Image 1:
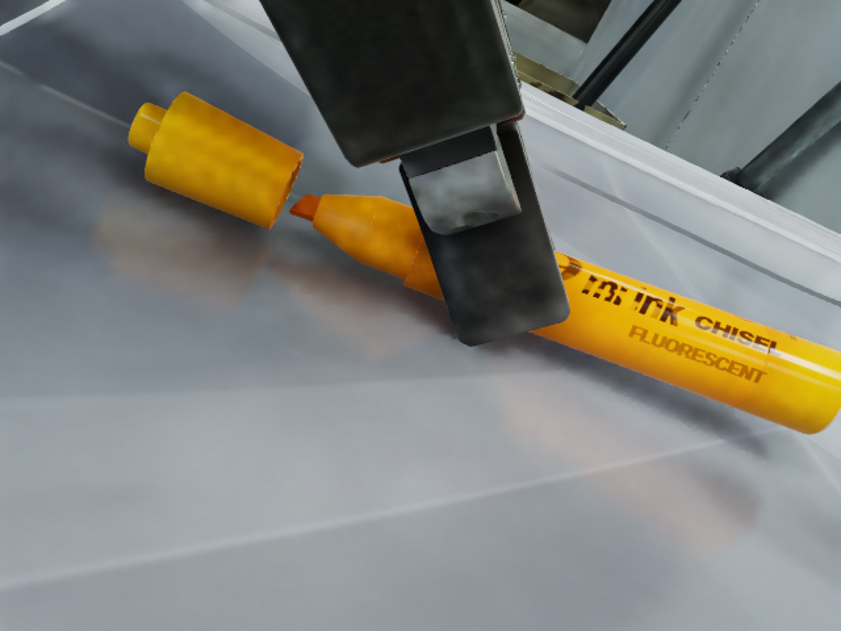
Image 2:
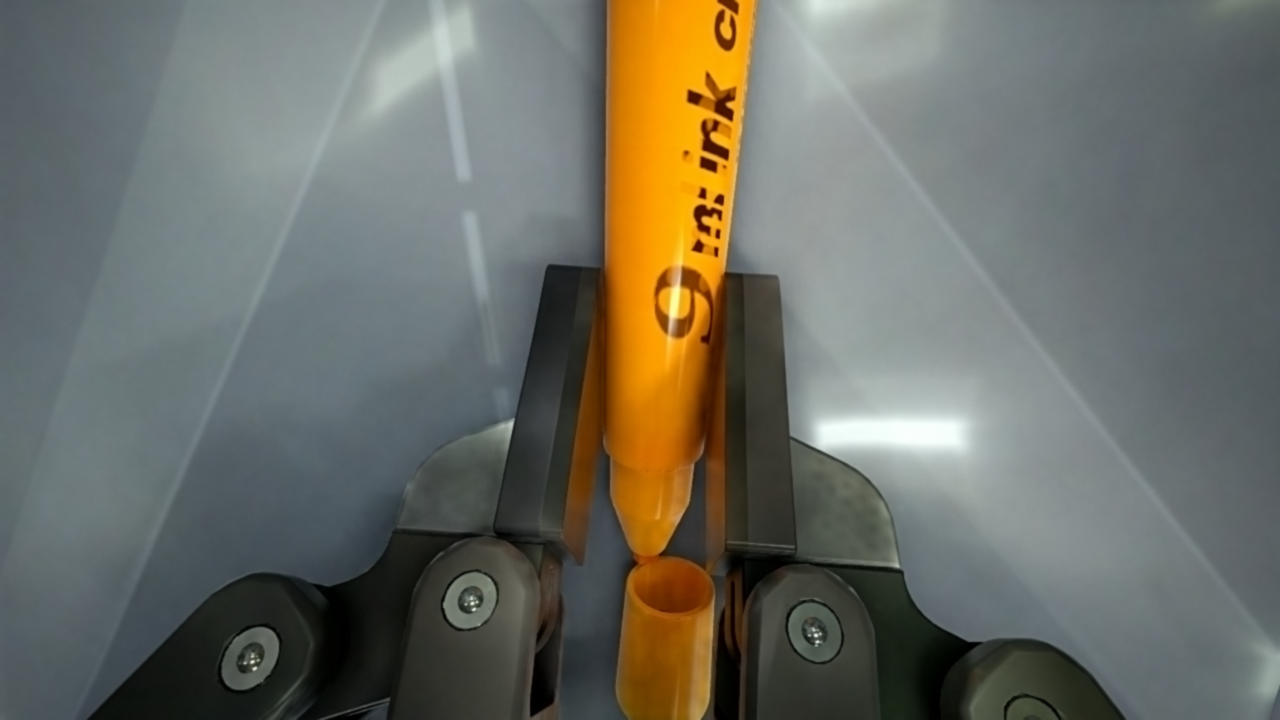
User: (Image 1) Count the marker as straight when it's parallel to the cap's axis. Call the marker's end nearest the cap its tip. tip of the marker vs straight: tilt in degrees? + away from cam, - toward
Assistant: +2°
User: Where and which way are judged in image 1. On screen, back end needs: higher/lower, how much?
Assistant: Lower, 5°
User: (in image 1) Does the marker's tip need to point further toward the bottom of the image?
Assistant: No
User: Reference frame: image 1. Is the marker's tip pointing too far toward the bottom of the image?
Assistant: Yes
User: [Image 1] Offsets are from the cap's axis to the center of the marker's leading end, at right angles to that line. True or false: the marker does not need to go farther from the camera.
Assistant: True
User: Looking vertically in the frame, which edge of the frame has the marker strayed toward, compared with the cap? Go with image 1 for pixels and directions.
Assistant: The bottom edge
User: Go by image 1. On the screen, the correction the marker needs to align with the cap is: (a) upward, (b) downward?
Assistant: (a) upward
